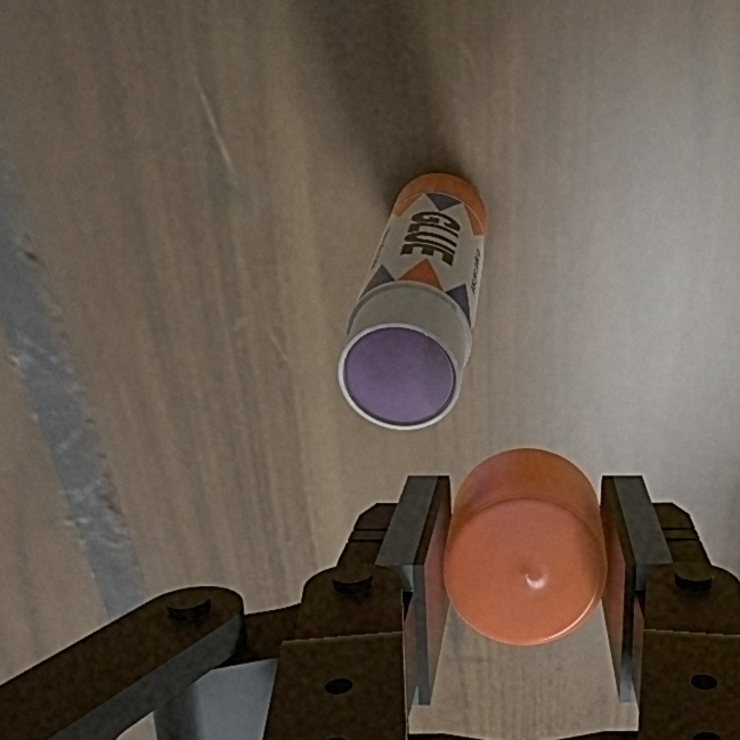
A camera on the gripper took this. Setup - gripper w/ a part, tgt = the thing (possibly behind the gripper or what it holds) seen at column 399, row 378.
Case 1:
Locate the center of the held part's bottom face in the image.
(526, 518)

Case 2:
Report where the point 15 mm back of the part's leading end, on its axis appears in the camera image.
(525, 549)

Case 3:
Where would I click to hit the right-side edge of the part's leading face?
(599, 528)

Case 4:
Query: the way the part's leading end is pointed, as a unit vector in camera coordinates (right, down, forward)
[-0.04, -0.29, 0.96]

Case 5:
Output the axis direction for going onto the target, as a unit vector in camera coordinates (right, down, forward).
[-0.03, -0.56, 0.83]

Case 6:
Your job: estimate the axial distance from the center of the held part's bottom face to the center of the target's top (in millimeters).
30.5

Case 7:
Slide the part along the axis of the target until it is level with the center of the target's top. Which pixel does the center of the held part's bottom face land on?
(528, 430)

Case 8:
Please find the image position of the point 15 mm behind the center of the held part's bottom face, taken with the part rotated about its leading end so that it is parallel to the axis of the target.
(525, 572)

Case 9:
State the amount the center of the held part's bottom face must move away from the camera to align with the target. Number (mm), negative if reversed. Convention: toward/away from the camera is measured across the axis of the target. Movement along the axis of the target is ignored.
-8.2

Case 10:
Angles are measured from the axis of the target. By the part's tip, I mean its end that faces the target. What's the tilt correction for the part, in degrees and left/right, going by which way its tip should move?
2° left

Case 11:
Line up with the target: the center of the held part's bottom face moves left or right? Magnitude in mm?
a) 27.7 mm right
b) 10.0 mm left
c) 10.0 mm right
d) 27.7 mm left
d

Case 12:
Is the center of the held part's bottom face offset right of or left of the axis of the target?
right

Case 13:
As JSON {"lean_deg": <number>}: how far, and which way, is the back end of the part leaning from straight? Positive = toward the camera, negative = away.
{"lean_deg": 17}
